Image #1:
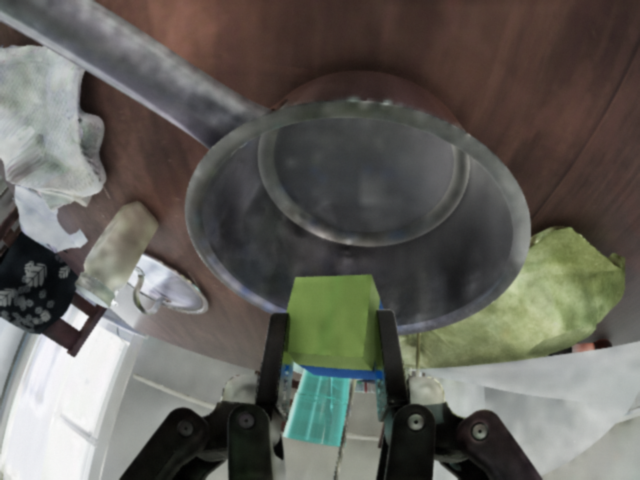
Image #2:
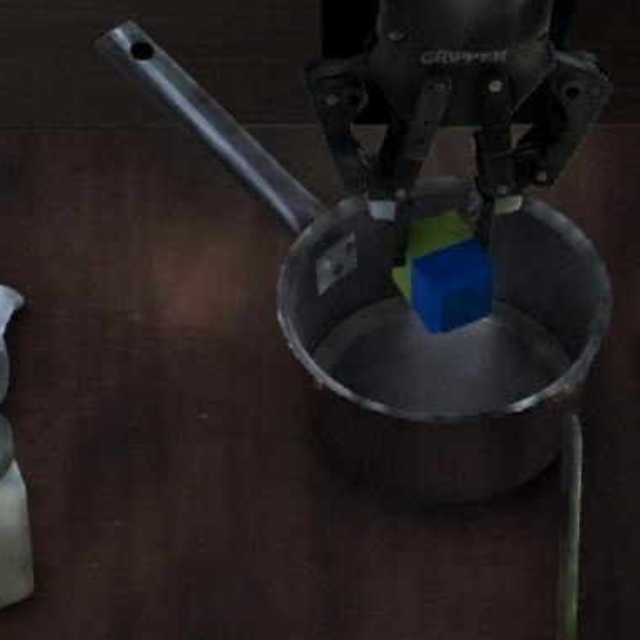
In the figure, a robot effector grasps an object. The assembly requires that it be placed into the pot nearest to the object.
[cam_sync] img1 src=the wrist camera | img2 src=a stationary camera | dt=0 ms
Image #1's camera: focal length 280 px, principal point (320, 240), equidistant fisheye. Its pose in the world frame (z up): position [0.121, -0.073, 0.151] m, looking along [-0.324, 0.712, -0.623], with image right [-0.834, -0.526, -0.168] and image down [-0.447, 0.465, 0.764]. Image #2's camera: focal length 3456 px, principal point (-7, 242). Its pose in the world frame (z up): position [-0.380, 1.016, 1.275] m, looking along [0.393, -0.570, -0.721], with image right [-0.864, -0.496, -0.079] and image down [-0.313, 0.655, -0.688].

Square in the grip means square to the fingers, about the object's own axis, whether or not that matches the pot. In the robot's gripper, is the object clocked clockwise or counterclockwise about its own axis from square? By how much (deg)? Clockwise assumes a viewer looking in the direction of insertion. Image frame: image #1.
Counterclockwise, 16 deg
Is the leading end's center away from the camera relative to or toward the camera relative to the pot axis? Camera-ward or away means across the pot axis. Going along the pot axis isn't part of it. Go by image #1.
Away
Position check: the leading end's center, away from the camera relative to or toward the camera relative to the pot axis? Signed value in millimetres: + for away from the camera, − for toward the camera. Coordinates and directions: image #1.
+8.1
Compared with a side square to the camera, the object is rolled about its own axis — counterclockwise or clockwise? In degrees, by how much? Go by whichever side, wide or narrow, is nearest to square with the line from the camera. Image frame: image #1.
Counterclockwise, 19 deg
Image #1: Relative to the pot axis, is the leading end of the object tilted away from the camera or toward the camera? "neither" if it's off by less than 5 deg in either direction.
neither
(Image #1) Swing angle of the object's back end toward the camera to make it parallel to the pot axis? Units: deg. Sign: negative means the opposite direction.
+1
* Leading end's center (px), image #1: (345, 299)
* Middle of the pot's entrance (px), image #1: (351, 274)
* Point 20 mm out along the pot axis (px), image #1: (346, 315)
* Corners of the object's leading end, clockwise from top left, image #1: (295, 276), (371, 274), (386, 317), (326, 317)
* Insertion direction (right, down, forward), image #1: [0.17, -0.76, 0.62]
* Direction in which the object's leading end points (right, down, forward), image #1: [0.18, -0.77, 0.61]
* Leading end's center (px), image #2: (443, 296)
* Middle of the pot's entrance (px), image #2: (443, 295)
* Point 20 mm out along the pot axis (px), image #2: (443, 266)
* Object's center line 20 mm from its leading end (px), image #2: (443, 267)
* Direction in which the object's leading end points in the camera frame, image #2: [0.09, 0.67, 0.73]
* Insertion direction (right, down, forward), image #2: [0.08, 0.69, 0.72]
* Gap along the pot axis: 8.8 mm
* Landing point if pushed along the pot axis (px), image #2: (443, 308)
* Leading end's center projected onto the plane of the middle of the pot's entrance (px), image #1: (347, 283)
